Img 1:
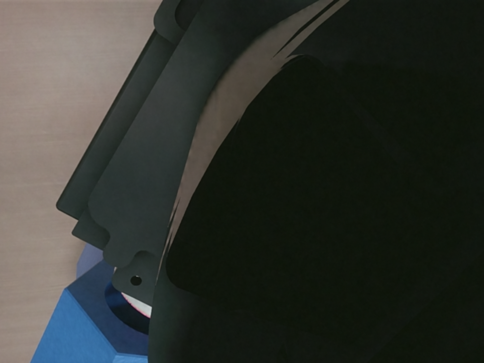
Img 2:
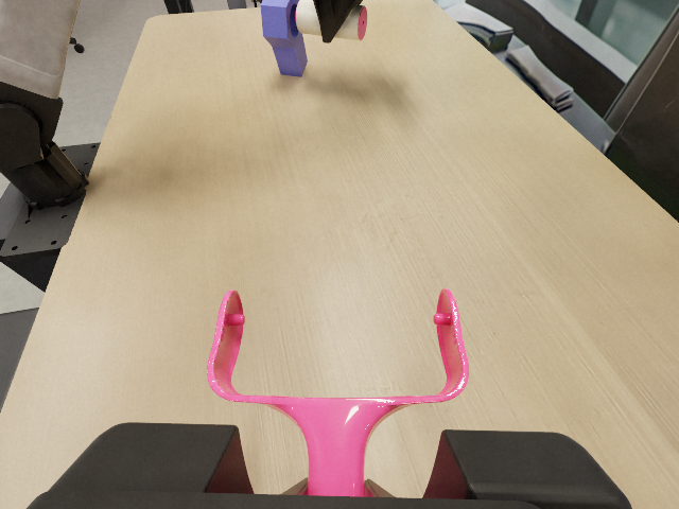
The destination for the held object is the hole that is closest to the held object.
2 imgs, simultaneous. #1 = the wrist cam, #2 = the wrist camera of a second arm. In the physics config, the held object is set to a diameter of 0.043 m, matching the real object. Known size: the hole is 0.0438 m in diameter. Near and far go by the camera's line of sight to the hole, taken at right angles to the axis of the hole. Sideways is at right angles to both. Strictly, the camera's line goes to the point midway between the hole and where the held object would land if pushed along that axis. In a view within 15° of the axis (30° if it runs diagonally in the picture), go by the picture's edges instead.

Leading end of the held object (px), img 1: (157, 291)
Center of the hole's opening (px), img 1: (151, 303)
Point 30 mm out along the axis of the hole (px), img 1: (179, 249)
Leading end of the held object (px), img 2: (301, 16)
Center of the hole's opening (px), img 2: (294, 21)
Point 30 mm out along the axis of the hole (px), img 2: (313, 23)
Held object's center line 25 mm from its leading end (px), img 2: (316, 18)
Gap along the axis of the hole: 11.0 mm
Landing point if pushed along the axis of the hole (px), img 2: (294, 16)
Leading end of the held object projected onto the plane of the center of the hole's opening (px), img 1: (147, 311)
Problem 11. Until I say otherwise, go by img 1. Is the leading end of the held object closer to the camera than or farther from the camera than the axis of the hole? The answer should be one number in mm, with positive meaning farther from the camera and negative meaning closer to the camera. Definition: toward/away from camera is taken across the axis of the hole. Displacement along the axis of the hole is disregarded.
-6.8
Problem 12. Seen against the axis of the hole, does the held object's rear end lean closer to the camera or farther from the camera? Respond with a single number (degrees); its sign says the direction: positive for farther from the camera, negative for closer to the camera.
0
